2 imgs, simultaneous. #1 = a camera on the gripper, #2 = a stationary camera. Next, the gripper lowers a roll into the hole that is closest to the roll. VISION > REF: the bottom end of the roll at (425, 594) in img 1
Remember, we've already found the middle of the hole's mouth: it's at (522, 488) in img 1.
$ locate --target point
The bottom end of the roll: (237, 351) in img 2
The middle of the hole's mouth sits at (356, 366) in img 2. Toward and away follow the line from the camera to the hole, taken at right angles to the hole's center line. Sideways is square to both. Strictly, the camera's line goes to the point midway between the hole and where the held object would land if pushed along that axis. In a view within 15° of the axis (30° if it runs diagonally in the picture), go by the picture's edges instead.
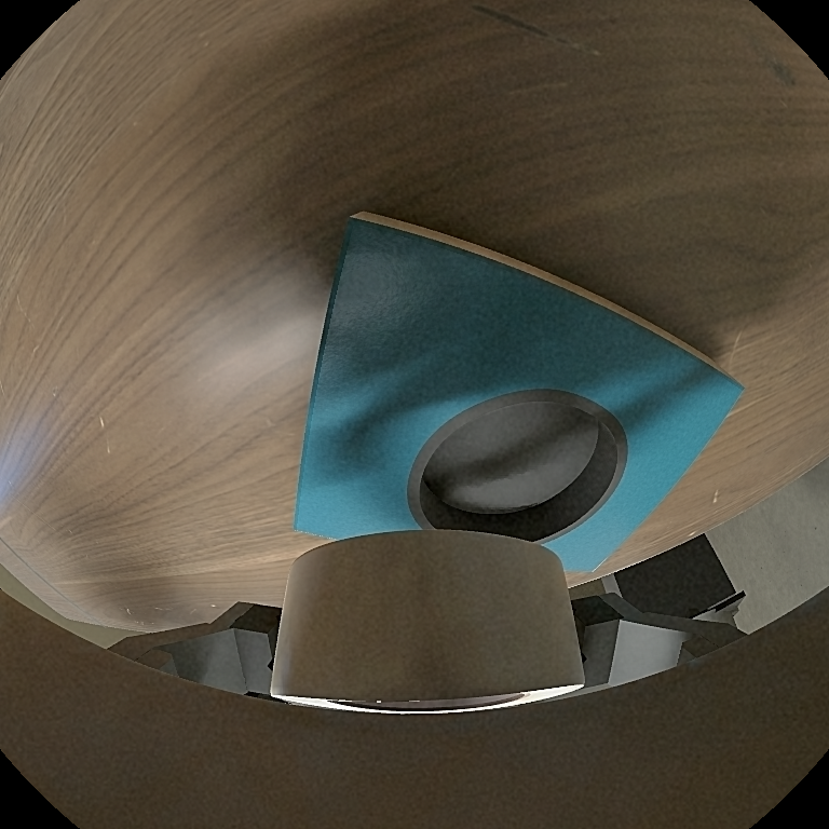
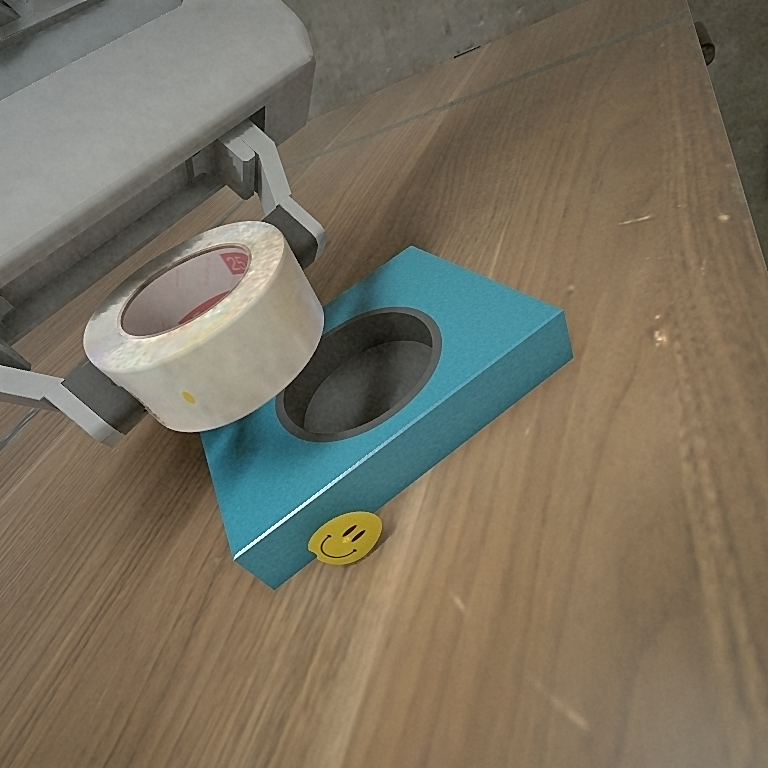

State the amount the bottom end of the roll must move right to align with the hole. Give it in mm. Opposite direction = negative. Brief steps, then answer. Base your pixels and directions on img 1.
Leading end at (425, 594), hole at (522, 488)
Gap along the axis ≈ 38.8 mm
Pushed straight in, it lands at (422, 484)
Its miss has a component of 98.4 px left
Scale that way ≈ 3.09 px/mm
Offset = 98.4 / 3.09 = 31.8 mm
Final answer: 31.8
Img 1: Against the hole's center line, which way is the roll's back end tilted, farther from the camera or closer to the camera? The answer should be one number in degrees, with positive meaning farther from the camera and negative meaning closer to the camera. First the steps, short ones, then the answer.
Leading end at (425, 594)
20 mm back along its center line: (427, 672)
If it were straight, that would be at (427, 670)
The difference has a component of 3.4 px farther from the camera
At about 1.38 px/mm, that's 3.4 / 1.38 = 2.5 mm
Its back end leans asin(2.5 / 20) = 7° that way, so its leading end points closer to the camera
Final answer: 7
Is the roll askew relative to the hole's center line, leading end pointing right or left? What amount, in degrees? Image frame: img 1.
Right, 1 degree
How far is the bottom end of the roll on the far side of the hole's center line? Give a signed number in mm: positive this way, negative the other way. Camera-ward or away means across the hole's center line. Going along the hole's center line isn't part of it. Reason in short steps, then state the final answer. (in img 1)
Img 1: leading end at (425, 594), hole at (522, 488)
Img 2: leading end at (237, 351), hole at (356, 366)
Let g be the gap along the axis, d the offset away from img 1's camera, and s the offset to the right in img 1
s ≈ -31.8 mm
In img 1 it looks 18.9 mm out along the axis: 0.75 g + 0.65 d + 0.11 s = 18.9
In img 2 it looks 25.9 mm out along the axis: 0.82 g - 0.45 d + 0.34 s = 25.9
Solving: g = 39.0 mm, d = -10.5 mm
Final answer: -10.5
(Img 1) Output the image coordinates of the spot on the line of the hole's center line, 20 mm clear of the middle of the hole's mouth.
(536, 536)
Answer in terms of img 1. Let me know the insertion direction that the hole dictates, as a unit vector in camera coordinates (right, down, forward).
[-0.01, -0.57, 0.82]
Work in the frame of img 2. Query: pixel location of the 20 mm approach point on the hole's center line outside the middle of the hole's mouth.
(333, 330)
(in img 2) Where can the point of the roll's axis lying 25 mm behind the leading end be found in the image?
(193, 294)
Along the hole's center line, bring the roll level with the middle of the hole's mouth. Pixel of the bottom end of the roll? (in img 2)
(296, 422)
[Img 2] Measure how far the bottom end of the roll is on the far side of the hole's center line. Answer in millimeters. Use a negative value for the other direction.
-7.4
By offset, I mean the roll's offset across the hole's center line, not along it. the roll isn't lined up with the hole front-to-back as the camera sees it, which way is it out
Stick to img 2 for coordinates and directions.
forward, toward the camera
